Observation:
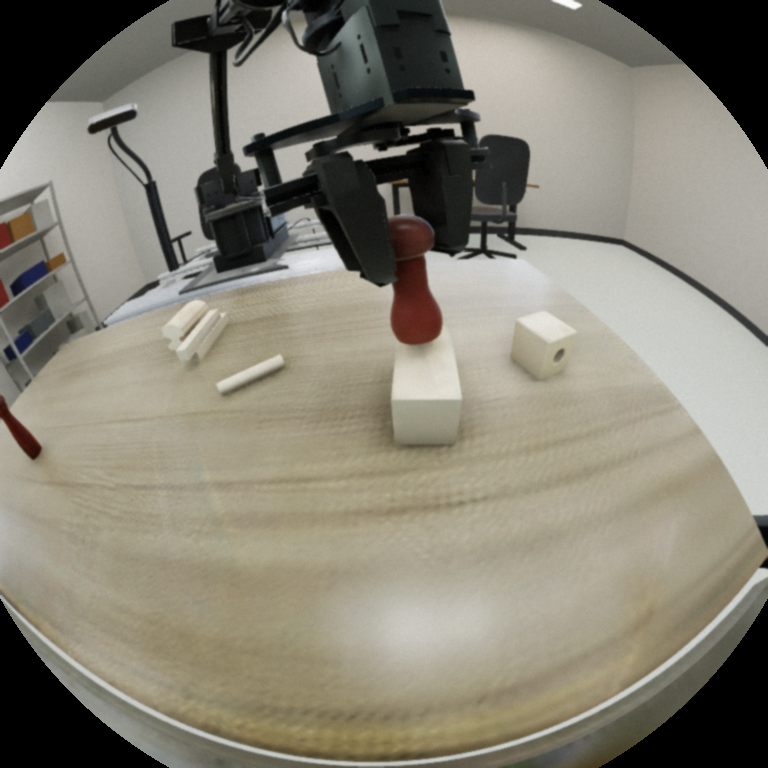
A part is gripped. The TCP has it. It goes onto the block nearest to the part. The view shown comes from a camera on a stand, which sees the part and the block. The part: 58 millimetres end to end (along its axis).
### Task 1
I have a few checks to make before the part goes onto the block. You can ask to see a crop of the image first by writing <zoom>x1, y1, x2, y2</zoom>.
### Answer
<zoom>260, 140, 530, 410</zoom>
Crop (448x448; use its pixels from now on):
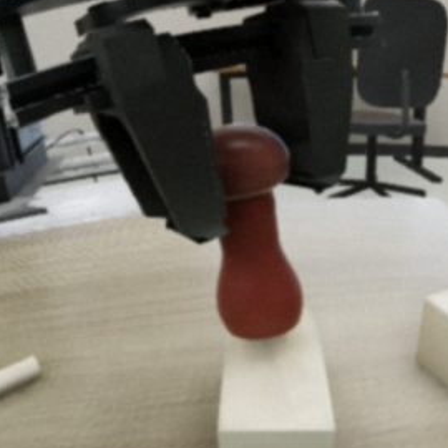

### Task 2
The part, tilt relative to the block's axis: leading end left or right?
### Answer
right

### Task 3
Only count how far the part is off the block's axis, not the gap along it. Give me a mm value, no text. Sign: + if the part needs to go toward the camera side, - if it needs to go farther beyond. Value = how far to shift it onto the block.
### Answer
9

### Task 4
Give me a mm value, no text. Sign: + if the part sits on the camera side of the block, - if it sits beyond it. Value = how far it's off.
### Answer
-9

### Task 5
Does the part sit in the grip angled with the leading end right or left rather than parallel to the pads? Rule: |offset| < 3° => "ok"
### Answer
ok
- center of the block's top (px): [273, 358]
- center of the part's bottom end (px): [263, 320]
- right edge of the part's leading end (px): [302, 316]
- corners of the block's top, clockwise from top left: [228, 308], [314, 307], [336, 429], [216, 430]
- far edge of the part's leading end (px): [263, 302]
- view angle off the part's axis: 61°
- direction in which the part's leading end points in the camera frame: [0.20, 0.77, 0.61]
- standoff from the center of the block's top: 8 mm
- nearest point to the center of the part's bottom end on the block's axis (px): [273, 337]
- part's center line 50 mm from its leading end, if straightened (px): [257, 153]
